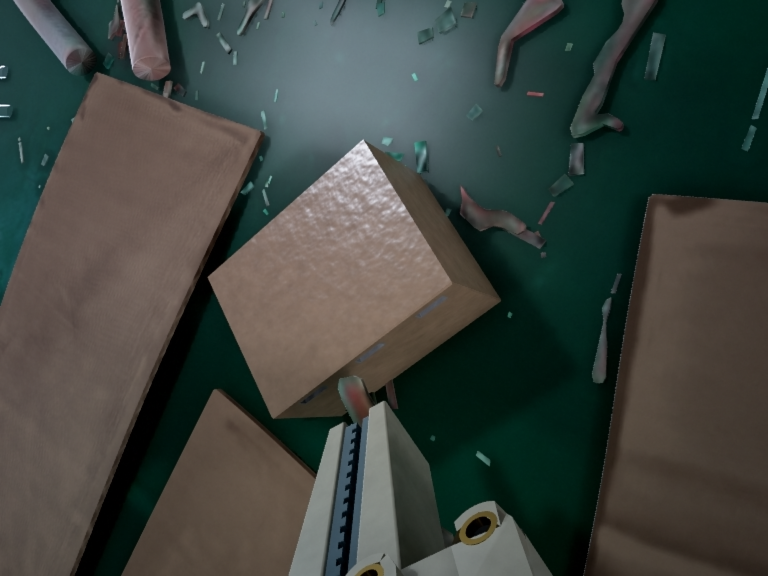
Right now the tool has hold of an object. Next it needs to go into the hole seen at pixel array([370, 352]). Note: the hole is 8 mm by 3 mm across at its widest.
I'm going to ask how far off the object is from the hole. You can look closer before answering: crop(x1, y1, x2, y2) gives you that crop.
crop(270, 290, 430, 450)
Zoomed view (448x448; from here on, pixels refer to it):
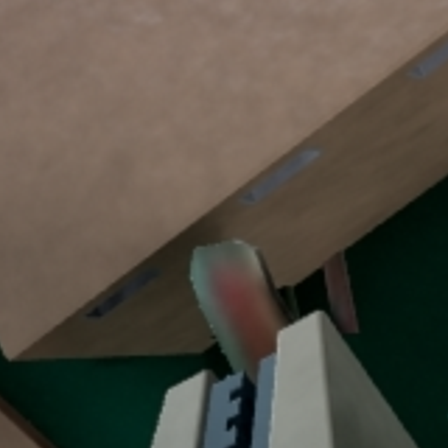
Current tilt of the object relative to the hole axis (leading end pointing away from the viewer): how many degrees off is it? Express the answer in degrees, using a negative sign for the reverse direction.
-8
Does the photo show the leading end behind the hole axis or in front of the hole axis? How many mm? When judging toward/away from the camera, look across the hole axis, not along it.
3.2 mm in front
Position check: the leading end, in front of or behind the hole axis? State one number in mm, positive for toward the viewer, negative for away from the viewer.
3.2
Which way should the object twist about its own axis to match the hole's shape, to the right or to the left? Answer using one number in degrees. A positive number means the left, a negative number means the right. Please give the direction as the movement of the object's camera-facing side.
10
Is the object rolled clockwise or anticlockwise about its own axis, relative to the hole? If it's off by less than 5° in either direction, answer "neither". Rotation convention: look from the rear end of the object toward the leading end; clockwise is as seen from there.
clockwise
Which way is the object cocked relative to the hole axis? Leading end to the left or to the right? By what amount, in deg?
1° left
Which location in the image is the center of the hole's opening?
(280, 176)
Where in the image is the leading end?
(208, 241)
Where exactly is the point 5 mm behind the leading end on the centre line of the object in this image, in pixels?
(235, 291)
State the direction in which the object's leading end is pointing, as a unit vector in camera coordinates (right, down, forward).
[-0.49, -0.84, 0.25]
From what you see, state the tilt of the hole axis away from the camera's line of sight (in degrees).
72
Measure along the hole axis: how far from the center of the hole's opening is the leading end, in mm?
3.3 mm
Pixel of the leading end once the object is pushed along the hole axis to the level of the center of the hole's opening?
(192, 210)
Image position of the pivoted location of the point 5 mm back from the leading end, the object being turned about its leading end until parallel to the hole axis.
(233, 290)
